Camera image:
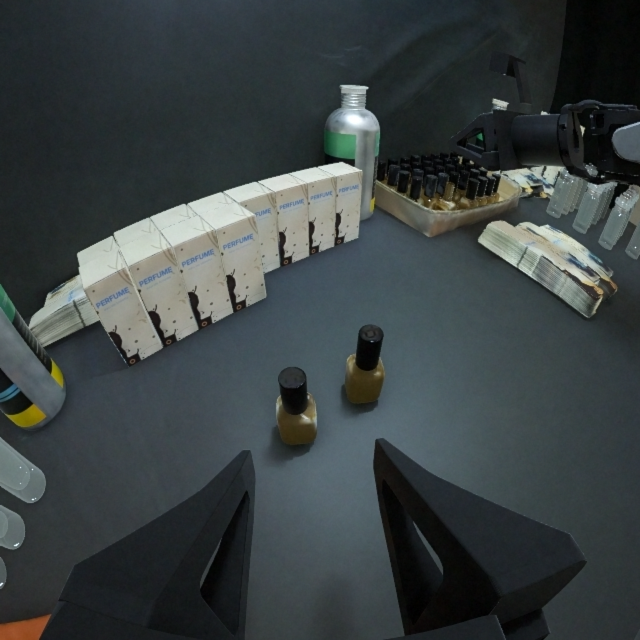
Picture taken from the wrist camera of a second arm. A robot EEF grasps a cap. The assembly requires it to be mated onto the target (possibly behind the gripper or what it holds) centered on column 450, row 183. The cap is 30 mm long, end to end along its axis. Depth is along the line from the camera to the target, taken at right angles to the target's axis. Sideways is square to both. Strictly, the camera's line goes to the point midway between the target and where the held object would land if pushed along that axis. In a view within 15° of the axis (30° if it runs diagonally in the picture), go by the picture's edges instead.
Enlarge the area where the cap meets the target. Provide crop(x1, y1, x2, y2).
crop(410, 100, 510, 200)
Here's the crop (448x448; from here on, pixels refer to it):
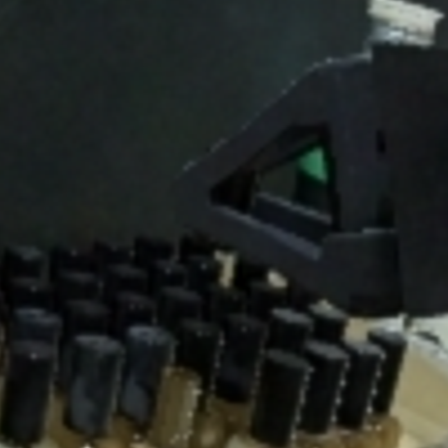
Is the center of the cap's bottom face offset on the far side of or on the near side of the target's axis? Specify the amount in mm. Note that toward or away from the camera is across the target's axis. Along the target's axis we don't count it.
Can't tell exactly from this view: somewhere between 11.0 mm to the near side and 8.0 mm to the far side. A closer look or another angle would help.
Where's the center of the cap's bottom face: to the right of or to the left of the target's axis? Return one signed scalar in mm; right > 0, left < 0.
3.2
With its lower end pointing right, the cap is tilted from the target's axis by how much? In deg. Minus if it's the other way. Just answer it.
-1
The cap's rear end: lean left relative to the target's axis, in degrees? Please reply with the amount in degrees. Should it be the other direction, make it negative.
-1
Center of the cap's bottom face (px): [216, 246]
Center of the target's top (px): [182, 374]
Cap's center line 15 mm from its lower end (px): [226, 199]
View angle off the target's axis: 72°
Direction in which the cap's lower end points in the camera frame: [0.00, 0.69, 0.72]
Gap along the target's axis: 43.7 mm
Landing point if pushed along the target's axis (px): [191, 380]
